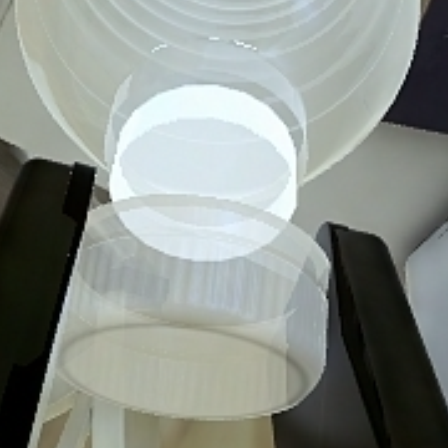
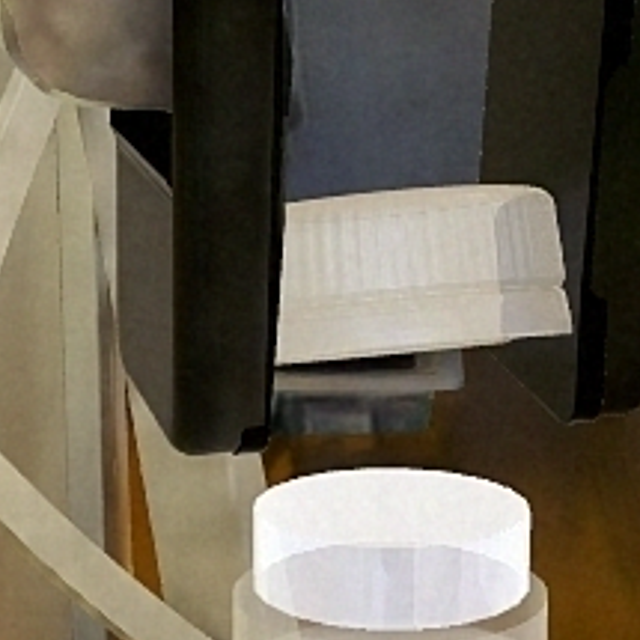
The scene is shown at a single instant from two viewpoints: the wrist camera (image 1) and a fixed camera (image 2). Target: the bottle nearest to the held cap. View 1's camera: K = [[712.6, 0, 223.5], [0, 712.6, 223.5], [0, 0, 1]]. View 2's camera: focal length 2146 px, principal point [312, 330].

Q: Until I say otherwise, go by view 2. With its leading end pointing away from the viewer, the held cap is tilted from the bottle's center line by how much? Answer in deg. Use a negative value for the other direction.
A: -13
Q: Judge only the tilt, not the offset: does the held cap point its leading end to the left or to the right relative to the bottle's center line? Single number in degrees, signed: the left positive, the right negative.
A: -6
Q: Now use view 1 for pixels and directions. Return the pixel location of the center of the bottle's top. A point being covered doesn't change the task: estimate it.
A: [203, 196]
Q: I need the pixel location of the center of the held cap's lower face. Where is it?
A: [195, 271]
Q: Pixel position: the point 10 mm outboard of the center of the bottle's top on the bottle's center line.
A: [197, 257]
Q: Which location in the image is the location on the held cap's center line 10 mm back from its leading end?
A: [184, 363]
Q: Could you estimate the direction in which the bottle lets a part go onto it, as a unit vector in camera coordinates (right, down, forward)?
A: [0.04, -0.67, 0.74]
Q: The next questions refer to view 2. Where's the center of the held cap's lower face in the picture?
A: [395, 351]
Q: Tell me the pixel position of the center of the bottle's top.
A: [391, 504]
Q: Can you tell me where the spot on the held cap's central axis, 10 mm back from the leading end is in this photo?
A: [383, 223]
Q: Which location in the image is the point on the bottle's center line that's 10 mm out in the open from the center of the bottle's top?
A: [392, 381]
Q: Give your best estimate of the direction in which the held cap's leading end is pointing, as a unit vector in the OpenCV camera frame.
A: [0.09, 1.00, -0.03]
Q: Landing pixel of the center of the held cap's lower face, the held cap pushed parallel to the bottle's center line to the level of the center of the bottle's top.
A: [394, 505]
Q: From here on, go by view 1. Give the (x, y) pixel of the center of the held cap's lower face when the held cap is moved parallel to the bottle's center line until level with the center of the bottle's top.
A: [202, 194]
